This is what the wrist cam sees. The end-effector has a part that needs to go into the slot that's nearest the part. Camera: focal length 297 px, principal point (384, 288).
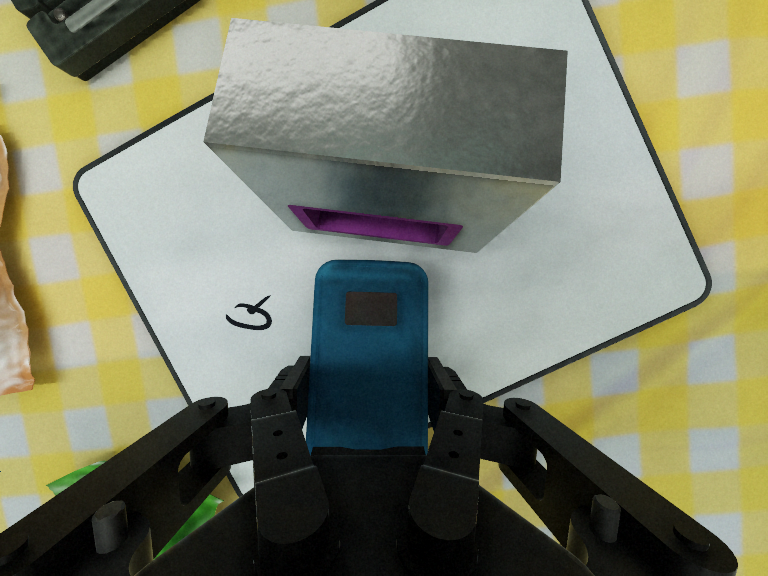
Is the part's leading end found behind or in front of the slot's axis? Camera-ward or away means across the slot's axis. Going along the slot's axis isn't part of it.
behind
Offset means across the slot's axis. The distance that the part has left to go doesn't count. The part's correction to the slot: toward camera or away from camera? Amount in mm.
Toward camera, 32.9 mm.
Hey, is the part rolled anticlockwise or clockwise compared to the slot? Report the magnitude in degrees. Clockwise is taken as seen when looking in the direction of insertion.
4.0° clockwise
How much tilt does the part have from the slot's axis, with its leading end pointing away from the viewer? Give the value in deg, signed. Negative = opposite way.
+0.7
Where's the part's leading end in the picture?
(372, 264)
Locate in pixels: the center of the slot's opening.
(375, 227)
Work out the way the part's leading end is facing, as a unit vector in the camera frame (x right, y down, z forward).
[0.02, -0.99, 0.14]
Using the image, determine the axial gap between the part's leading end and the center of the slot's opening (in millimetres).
8.8
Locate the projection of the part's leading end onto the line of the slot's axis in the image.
(373, 247)
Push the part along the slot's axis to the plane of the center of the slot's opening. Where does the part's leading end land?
(374, 247)
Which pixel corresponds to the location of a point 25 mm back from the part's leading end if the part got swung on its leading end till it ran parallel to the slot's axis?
(365, 312)
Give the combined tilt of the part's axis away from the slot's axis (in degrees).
6.0
